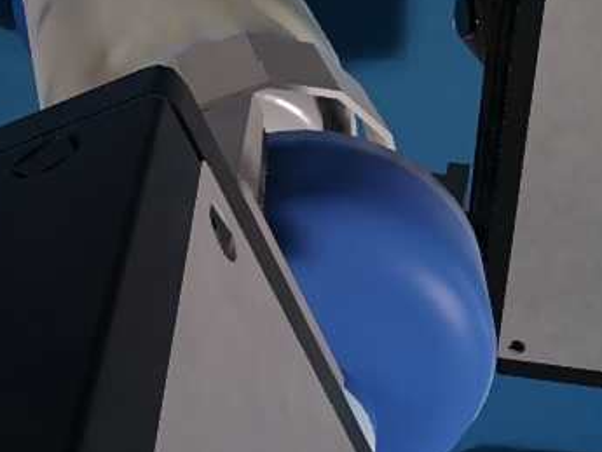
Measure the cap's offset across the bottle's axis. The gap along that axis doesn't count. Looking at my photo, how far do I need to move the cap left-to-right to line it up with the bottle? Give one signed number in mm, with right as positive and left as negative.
-1.0 mm

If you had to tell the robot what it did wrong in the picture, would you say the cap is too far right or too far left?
I'd say it's too far right.

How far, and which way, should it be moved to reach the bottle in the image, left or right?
1.0 mm left

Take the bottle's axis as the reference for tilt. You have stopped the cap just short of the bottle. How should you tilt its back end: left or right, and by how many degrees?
Right, 14°

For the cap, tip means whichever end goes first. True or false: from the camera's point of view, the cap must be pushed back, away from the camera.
True

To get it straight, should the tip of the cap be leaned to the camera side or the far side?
Lean it 6° to the camera side.

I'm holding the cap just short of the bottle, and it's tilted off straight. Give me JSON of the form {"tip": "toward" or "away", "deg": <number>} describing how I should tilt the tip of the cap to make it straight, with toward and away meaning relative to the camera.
{"tip": "toward", "deg": 6}

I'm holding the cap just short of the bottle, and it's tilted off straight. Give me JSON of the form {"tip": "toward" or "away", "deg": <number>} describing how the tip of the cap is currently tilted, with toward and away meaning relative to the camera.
{"tip": "away", "deg": 6}
